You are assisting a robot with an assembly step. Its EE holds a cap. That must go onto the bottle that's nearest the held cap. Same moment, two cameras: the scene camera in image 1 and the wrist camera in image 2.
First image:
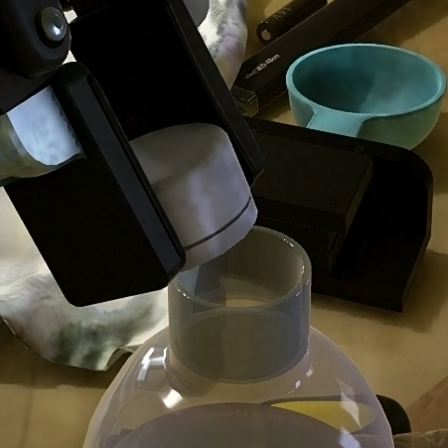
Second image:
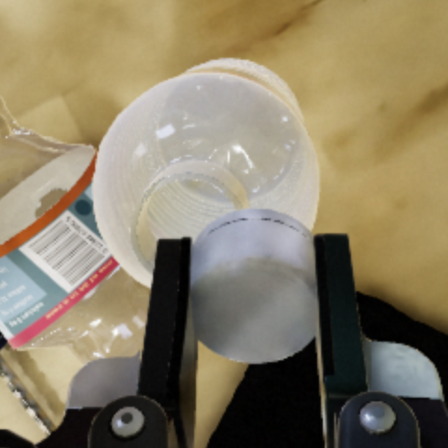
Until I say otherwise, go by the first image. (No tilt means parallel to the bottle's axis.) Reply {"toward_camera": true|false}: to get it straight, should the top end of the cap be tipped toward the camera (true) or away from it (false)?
{"toward_camera": true}
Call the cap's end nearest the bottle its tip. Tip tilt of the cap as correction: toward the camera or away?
As correction, the tip should be tilted 11° away from the camera.
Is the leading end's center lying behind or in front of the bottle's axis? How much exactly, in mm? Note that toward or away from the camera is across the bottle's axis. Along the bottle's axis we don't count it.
12.1 mm in front
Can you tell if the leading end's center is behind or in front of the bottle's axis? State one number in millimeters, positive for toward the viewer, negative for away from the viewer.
12.1
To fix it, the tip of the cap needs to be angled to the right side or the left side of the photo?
It needs to be angled to the left side.
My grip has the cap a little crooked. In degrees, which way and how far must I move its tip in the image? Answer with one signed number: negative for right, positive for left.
19°
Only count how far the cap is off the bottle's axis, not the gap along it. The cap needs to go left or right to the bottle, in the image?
Right
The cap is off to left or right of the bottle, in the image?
Left
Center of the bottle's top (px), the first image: (239, 265)
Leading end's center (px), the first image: (183, 238)
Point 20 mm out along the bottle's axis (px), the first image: (240, 170)
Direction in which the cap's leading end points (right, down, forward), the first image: [0.34, 0.90, 0.28]
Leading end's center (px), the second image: (256, 261)
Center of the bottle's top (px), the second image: (188, 230)
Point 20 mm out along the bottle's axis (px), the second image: (177, 254)
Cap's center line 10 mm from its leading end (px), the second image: (254, 294)
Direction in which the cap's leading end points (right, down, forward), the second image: [0.03, -0.42, 0.91]
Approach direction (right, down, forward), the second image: [0.03, -0.04, 1.00]
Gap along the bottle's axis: 14.6 mm
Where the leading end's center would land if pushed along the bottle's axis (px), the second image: (257, 243)
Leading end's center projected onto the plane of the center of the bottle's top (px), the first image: (184, 308)
